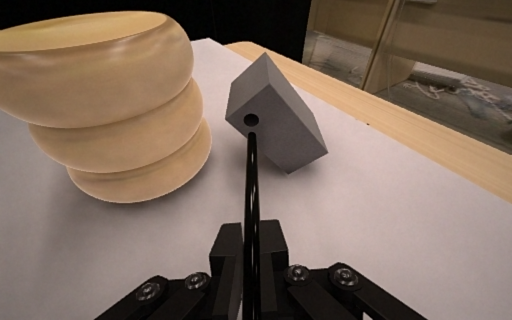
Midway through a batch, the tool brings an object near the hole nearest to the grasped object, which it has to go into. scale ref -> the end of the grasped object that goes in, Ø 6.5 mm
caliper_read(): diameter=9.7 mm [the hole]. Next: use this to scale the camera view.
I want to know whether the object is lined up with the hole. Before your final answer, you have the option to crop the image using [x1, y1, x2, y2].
[210, 80, 310, 180]
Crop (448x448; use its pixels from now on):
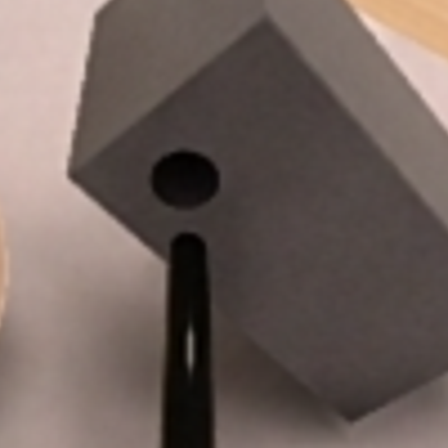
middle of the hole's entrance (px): x=184, y=180
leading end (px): x=187, y=239
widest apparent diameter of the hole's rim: 70 px
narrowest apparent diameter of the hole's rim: 59 px
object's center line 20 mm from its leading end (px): x=188, y=335
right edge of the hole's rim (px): x=220, y=181
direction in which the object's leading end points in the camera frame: [-0.02, -0.69, 0.72]
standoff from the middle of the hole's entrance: 3.8 mm
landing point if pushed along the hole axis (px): x=187, y=223
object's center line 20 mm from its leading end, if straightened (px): x=186, y=336
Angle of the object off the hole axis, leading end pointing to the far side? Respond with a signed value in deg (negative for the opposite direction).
0.5
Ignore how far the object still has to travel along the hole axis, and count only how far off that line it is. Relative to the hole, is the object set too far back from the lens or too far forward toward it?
Too far back from the lens, 7.2 mm.
